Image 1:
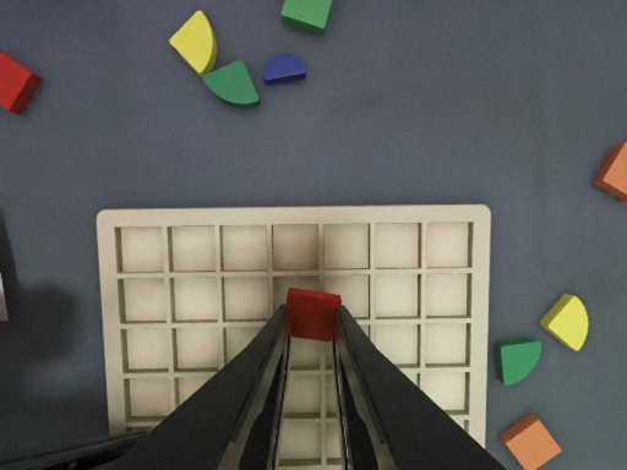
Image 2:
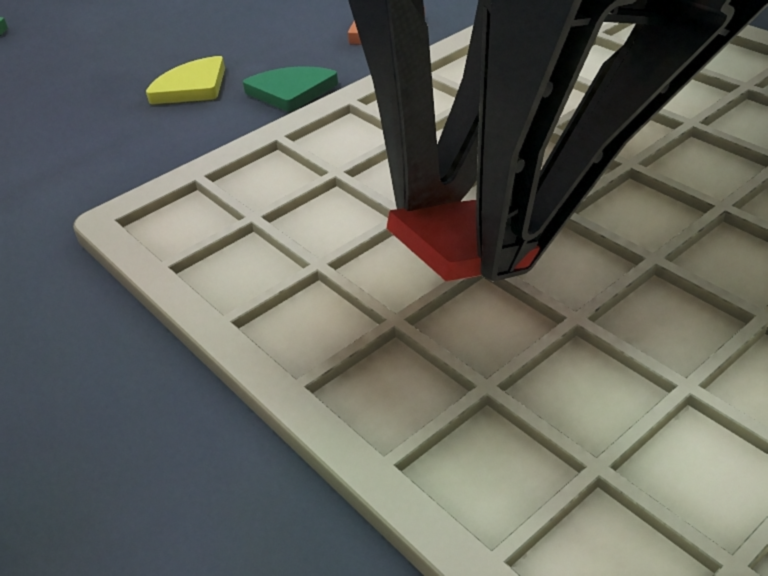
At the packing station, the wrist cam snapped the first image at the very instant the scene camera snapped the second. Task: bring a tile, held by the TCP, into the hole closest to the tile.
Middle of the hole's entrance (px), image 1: [296, 298]
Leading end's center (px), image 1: [310, 311]
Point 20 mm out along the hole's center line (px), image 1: [292, 314]
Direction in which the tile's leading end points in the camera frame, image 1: [0.00, -0.33, 0.94]
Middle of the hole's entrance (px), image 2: [484, 318]
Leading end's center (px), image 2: [459, 247]
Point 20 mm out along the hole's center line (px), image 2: [484, 252]
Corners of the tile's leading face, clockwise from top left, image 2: [384, 228], [472, 217], [537, 266], [445, 283]
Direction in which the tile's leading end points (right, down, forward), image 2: [-0.15, 0.85, 0.50]
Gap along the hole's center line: 16.3 mm
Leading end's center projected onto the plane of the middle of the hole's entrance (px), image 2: [461, 300]
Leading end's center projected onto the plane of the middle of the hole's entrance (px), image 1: [310, 299]
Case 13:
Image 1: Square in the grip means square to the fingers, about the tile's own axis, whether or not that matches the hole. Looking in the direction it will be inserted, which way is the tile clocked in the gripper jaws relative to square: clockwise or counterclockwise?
Clockwise
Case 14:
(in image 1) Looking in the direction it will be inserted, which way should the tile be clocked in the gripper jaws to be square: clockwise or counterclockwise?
Counterclockwise
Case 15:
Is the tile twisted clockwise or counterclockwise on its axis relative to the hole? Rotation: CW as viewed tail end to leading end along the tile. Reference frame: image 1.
Clockwise
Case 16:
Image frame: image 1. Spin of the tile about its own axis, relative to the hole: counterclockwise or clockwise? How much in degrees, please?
Clockwise, 11°
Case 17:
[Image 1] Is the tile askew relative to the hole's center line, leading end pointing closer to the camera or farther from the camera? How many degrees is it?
Closer, 17°
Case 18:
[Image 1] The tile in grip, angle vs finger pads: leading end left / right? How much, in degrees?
Can't tell exactly from this view: somewhere between 19° left and 10° right. I'd look again from closer, or from another side.
